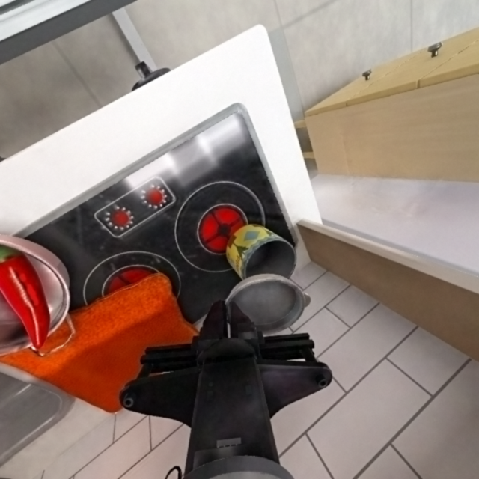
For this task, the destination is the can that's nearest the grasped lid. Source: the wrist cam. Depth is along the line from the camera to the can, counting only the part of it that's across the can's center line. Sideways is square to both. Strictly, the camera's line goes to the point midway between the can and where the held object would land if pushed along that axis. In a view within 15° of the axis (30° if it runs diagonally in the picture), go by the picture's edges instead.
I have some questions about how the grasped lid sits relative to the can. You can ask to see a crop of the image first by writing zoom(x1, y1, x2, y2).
zoom(120, 200, 330, 410)
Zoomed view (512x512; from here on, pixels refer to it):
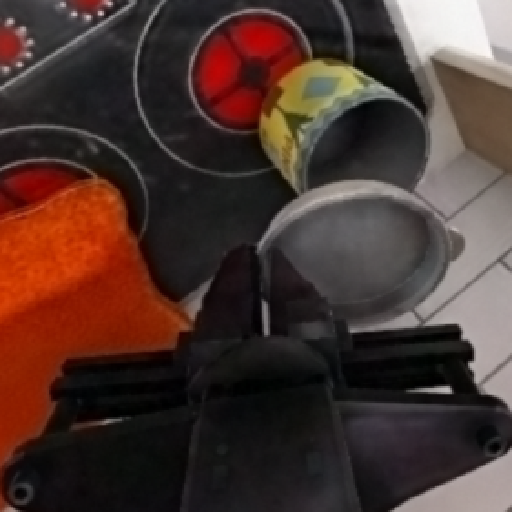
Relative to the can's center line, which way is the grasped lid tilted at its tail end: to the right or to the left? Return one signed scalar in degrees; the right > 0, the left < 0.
-20.0
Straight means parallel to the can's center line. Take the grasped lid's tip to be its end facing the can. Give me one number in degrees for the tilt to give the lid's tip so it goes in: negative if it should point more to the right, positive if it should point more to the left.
+20.0°
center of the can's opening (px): (369, 163)
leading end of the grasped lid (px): (348, 245)
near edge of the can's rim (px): (332, 122)
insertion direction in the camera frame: [-0.40, -0.34, 0.85]
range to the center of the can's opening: 21.4 cm
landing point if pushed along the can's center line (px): (302, 189)
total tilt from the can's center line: 20.7°
